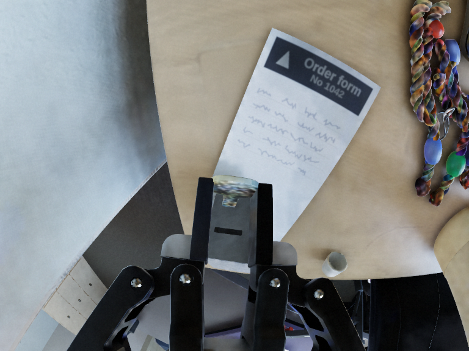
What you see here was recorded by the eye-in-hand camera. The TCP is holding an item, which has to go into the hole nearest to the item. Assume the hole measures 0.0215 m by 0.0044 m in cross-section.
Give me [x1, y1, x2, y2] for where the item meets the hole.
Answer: [150, 110, 310, 270]
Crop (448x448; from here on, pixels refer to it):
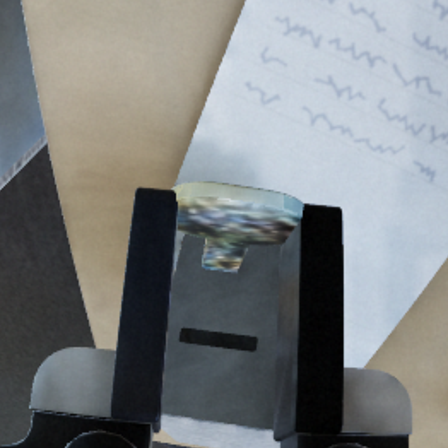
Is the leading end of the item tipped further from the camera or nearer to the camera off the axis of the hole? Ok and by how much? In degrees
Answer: further, 18.4°
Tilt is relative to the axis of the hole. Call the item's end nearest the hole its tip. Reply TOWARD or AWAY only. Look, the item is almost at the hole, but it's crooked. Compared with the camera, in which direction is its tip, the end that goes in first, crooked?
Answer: AWAY
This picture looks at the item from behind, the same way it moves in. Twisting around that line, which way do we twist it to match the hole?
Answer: Clockwise.
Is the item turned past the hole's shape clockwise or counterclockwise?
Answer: counterclockwise
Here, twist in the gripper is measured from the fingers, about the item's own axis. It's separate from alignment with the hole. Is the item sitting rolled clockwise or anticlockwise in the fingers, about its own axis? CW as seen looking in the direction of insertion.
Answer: clockwise
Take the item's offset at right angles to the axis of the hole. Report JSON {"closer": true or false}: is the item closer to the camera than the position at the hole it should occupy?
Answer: {"closer": false}
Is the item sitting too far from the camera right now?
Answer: Yes
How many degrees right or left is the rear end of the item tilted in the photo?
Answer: 6.3° right.
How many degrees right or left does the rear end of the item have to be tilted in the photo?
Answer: 6.3° left.
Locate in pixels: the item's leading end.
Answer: [220, 264]
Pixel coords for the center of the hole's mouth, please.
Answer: [217, 339]
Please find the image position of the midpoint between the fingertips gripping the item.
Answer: [233, 221]
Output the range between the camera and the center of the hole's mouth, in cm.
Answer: 16.8 cm
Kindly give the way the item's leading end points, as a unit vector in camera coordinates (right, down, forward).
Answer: [-0.09, 0.33, 0.94]
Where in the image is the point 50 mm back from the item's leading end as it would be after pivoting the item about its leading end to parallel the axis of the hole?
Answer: [177, 132]
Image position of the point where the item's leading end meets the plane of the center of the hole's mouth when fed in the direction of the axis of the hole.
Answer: [234, 307]
